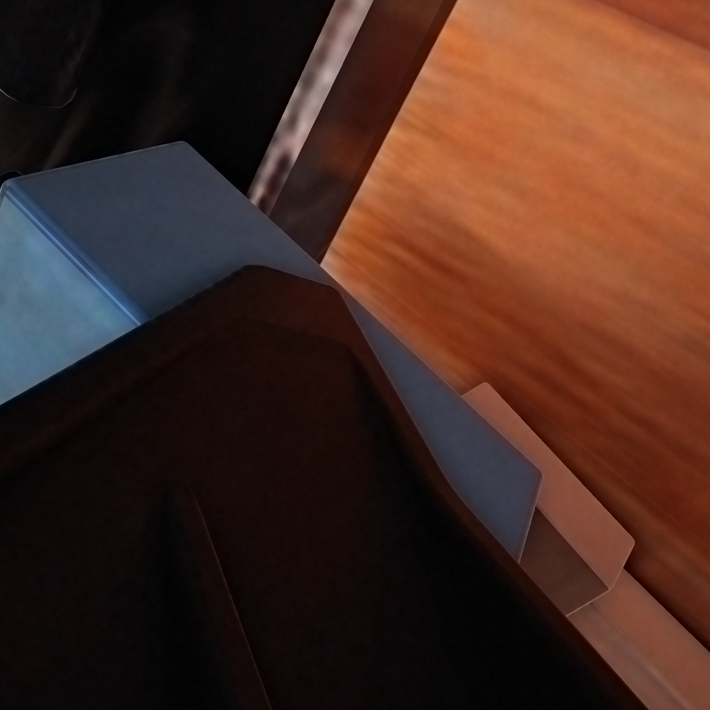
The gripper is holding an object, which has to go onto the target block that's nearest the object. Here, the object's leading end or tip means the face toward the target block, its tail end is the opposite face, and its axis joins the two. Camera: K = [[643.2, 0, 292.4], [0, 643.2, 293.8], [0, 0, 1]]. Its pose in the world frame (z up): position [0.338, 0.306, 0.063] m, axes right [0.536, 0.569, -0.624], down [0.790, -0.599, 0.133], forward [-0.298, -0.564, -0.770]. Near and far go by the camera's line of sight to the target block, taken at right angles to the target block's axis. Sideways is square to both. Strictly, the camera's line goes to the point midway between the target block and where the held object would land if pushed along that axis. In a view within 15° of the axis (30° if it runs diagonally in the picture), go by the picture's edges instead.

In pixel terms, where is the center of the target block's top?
[453, 546]
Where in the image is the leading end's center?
[298, 363]
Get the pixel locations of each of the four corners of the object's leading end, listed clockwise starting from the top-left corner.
[184, 135], [550, 473], [404, 574], [109, 280]
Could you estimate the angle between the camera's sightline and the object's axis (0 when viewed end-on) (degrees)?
39
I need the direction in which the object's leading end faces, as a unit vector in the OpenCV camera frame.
[0.48, -0.32, 0.82]
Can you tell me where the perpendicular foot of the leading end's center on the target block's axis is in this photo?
[405, 594]
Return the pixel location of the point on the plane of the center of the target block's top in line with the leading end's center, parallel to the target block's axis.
[355, 343]
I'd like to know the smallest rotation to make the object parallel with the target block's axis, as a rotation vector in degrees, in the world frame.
[0, -14, 0]
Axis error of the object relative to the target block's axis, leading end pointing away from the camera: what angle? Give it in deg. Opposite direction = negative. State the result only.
0
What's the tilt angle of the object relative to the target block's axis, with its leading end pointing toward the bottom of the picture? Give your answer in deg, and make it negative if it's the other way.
-14
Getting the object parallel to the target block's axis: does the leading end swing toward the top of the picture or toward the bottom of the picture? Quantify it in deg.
14° down
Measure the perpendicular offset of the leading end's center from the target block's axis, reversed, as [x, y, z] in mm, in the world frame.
[31.3, -6.1, 0.0]
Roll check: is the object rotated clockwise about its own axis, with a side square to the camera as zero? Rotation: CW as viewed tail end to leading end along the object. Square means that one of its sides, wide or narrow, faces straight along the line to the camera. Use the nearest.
no
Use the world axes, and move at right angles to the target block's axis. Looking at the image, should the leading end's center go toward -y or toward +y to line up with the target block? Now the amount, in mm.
6 mm -y
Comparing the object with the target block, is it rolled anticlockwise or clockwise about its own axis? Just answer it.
clockwise
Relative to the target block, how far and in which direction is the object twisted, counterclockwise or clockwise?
It's twisted 2° clockwise.
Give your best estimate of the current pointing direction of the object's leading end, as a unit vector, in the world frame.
[-0.24, 0.00, -0.97]
